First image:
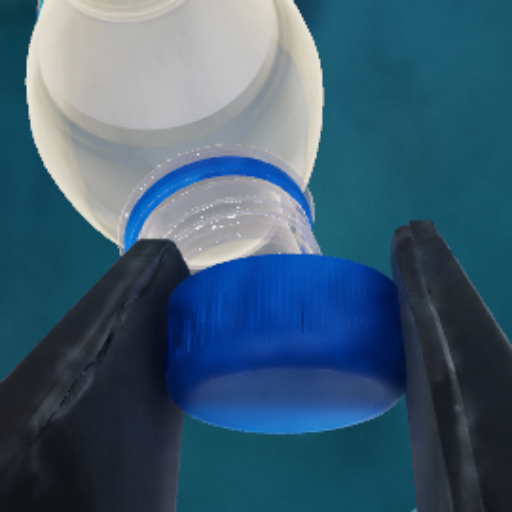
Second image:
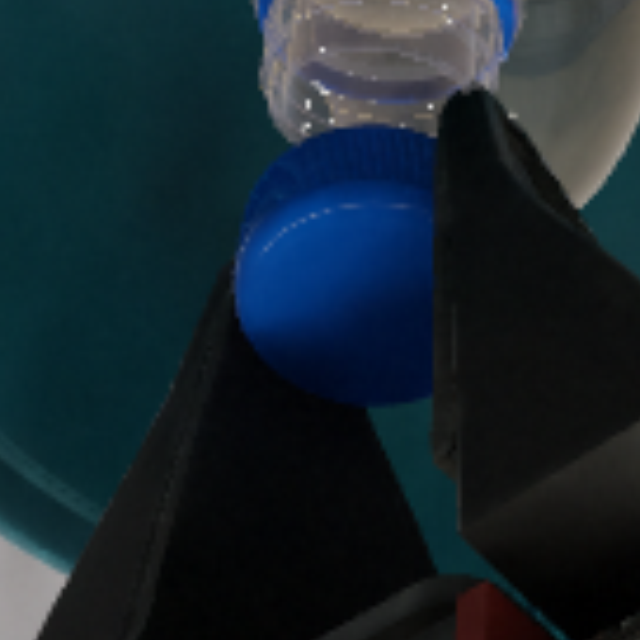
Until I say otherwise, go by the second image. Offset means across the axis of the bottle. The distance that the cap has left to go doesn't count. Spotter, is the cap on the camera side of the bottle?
No
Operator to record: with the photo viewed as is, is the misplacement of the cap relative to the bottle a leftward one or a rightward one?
Rightward
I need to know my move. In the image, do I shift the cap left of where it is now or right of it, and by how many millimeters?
Left of it, 1 mm
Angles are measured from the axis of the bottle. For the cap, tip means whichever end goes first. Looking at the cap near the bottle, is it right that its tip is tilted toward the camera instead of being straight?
No
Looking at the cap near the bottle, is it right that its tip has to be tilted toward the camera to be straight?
Yes
